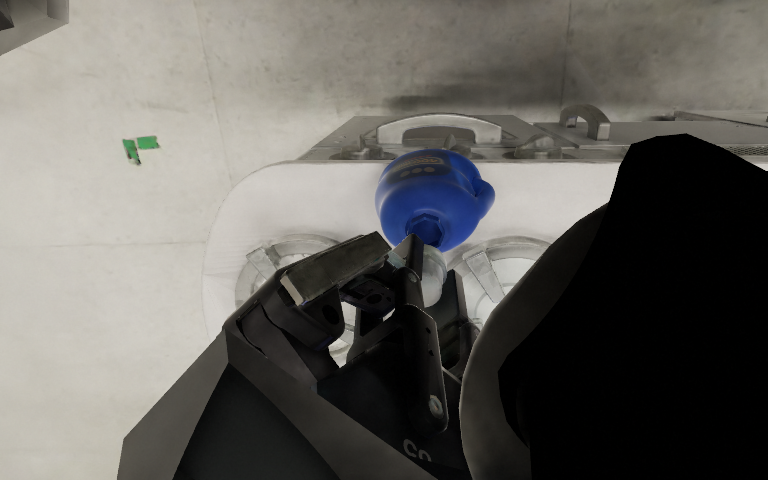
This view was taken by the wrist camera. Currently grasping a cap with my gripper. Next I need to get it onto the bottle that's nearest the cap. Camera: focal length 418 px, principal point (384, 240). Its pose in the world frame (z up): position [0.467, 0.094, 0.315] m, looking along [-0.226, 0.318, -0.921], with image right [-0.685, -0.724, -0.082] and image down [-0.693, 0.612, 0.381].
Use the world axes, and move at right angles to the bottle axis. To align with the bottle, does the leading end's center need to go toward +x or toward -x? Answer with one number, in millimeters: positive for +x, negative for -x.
8
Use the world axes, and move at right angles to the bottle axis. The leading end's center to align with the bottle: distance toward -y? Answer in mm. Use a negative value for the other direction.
9
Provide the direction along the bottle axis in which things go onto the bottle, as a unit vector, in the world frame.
[0.00, 0.00, -1.00]
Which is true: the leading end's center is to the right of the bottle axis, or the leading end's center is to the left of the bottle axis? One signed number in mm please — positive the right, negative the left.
-2
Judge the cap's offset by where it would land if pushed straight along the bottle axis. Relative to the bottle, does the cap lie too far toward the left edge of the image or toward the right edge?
It lies too far toward the left edge.
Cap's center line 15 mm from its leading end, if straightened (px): (422, 278)
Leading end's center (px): (422, 264)
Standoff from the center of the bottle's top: 11 mm
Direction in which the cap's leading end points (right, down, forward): [0.10, -0.50, 0.86]
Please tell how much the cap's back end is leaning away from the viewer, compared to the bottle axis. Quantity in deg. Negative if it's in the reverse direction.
7.5
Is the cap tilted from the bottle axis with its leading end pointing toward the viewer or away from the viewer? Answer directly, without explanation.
Toward
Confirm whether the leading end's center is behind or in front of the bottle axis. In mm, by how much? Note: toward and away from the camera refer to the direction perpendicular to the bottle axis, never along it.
Behind, 12 mm
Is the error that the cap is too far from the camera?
Yes
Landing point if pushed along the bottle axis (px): (422, 255)
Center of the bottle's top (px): (425, 235)
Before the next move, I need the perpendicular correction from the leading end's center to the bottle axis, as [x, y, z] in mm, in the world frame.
[7.6, -9.2, 0.0]
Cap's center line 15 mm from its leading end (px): (421, 281)
